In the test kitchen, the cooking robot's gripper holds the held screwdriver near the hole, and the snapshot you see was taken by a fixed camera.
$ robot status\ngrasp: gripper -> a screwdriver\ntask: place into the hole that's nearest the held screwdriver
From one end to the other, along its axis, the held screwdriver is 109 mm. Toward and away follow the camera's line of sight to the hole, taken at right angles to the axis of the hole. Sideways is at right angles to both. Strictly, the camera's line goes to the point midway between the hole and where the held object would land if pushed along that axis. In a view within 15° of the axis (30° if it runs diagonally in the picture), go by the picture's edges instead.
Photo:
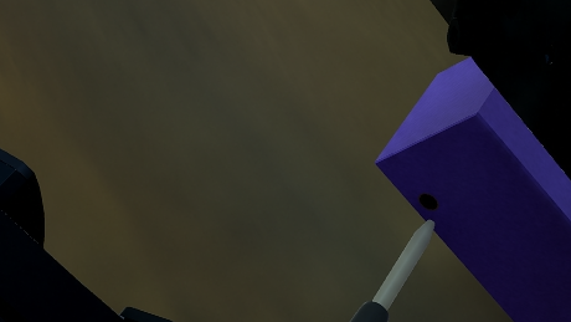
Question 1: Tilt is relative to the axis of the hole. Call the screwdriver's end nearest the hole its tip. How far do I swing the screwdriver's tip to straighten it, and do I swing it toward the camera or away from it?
2°, away from the camera
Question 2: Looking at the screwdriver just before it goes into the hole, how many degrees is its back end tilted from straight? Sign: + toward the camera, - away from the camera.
-2°
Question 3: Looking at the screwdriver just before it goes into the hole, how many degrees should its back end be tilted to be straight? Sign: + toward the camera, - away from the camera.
+2°
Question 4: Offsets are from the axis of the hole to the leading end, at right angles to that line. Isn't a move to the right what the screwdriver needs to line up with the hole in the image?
No
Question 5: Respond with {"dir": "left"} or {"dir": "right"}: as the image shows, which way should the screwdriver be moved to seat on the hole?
{"dir": "left"}
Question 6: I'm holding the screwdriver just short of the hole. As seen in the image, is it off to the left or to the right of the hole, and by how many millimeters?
To the right, 3.8 mm
